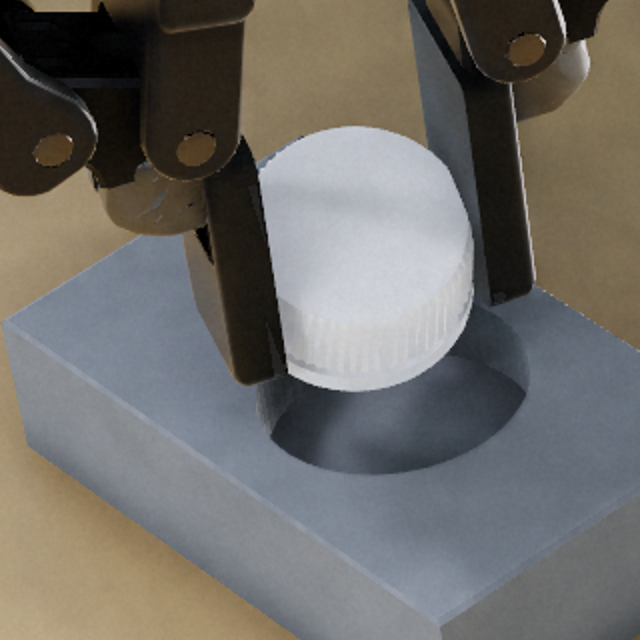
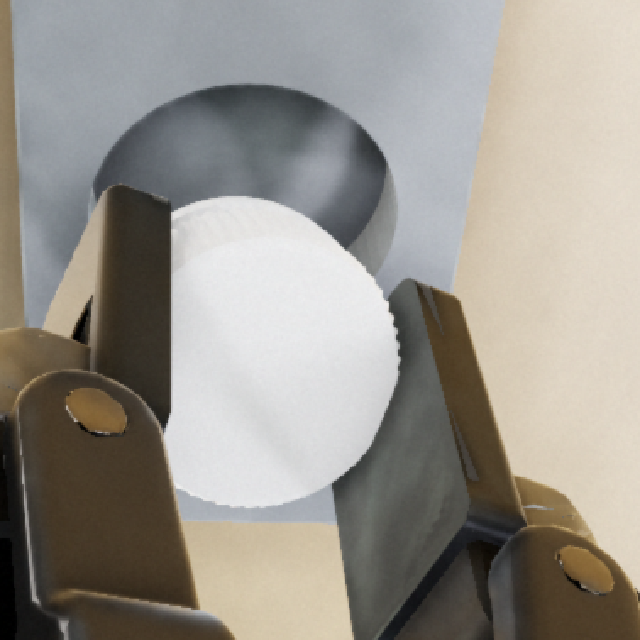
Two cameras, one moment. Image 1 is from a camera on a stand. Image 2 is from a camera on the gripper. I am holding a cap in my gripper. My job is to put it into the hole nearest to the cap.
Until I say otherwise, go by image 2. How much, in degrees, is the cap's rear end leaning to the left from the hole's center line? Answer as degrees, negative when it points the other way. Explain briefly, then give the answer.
Leading end at [230, 331]
10 mm back along its center line: [248, 355]
If it were straight, that would be at [233, 388]
The difference has a component of 17.2 px to the right
At about 9.29 px/mm, that's 17.2 / 9.29 = 1.9 mm
Its rear end leans asin(1.9 / 10) = 11° that way, so its leading end points to the left
=> -11
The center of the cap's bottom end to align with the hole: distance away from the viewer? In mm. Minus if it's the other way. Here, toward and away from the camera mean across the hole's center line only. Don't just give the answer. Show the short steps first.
Image 2: leading end at [230, 331], hole at [242, 220]
Image 1: leading end at [353, 285], hole at [392, 383]
Let g be the gap along the axis, d the offset away from image 2's camera, and s the offset to the right in image 2
s ≈ -2.4 mm
In image 2 it looks 12.4 mm out along the axis: 0.56 g + 0.83 d + 0.01 s = 12.4
In image 1 it looks 13.5 mm out along the axis: 0.77 g + 0.48 d - 0.41 s = 13.5
Solving: g = 11.9 mm, d = 6.9 mm
=> -6.9
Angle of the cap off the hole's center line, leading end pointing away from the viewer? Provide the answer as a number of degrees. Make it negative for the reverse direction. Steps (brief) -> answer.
Leading end at [230, 331]
10 mm back along its center line: [248, 355]
If it were straight, that would be at [233, 388]
The difference has a component of 26.3 px toward the viewer
At about 7.11 px/mm, that's 26.3 / 7.11 = 3.7 mm
Its rear end leans asin(3.7 / 10) = 22° that way, so its leading end points away from the viewer
=> +22
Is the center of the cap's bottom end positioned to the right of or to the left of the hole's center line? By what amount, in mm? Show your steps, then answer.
Leading end at [230, 331], hole at [242, 220]
Gap along the axis ≈ 11.7 mm
Pushed straight in, it lands at [226, 270]
Its miss has a component of 19.7 px to the left
Scale that way ≈ 8.38 px/mm
Offset = 19.7 / 8.38 = 2.4 mm
=> 2.4 mm left
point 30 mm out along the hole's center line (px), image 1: [361, 205]
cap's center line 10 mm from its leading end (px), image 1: [355, 249]
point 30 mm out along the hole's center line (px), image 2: [256, 387]
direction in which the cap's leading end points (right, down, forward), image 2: [-0.15, -0.21, 0.97]
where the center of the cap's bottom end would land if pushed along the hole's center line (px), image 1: [365, 354]
